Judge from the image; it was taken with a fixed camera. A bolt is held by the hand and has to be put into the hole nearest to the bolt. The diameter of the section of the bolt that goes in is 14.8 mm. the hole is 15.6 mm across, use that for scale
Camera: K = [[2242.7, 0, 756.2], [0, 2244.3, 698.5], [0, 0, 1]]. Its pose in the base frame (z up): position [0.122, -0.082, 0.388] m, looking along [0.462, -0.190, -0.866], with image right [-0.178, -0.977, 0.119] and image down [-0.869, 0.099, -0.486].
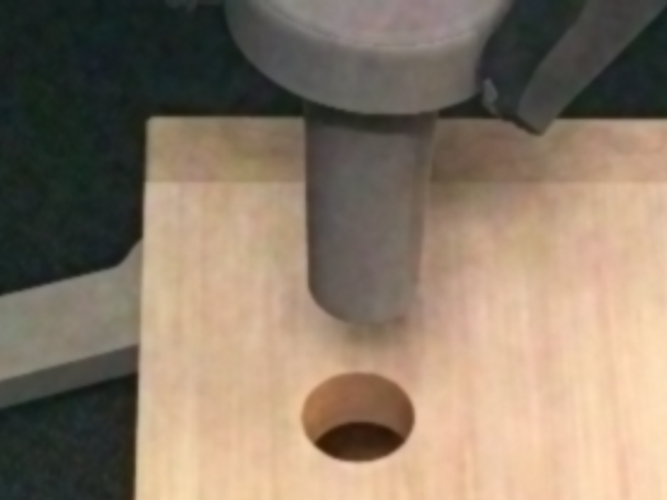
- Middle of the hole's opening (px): (358, 416)
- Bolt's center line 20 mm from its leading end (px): (367, 173)
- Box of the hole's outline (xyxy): [303, 371, 413, 461]
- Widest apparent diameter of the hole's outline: 112 px
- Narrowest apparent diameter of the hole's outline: 90 px
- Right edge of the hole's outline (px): (414, 414)
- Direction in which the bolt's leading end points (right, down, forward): [-0.17, 0.55, 0.82]
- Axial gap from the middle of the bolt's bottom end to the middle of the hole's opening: 23.7 mm
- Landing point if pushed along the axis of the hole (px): (368, 393)
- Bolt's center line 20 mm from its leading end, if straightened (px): (357, 182)
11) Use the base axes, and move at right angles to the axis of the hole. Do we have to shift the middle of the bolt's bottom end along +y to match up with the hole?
Yes
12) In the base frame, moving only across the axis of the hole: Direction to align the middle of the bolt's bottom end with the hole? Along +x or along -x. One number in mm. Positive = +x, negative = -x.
-3.8
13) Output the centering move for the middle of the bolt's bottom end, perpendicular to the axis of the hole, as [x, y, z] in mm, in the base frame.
[-3.8, 1.8, 0.0]
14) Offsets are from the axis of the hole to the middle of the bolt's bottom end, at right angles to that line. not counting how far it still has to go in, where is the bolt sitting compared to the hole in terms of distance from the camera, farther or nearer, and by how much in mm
farther, 3.9 mm
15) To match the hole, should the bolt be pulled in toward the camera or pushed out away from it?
Pulled in
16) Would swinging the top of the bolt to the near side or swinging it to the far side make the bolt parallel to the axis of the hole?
Near side
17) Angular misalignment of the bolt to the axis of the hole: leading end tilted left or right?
Left
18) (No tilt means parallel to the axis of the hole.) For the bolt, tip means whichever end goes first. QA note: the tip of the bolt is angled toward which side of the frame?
Left
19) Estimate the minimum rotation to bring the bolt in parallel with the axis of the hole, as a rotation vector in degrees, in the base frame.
[-4, -4, 0]
